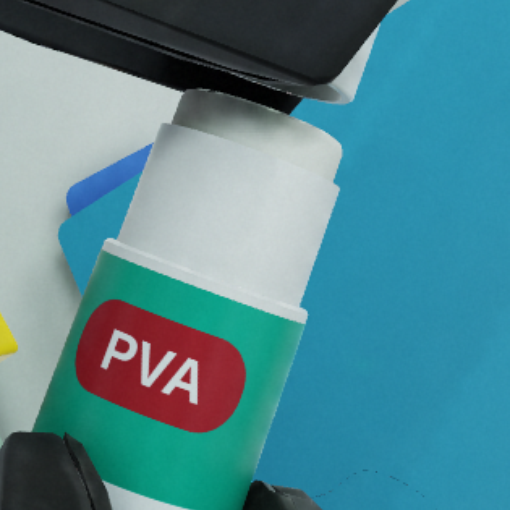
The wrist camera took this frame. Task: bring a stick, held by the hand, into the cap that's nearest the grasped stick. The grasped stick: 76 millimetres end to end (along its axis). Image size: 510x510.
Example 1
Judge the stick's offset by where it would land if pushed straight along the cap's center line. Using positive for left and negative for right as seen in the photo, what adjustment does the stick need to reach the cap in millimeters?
+2.8 mm
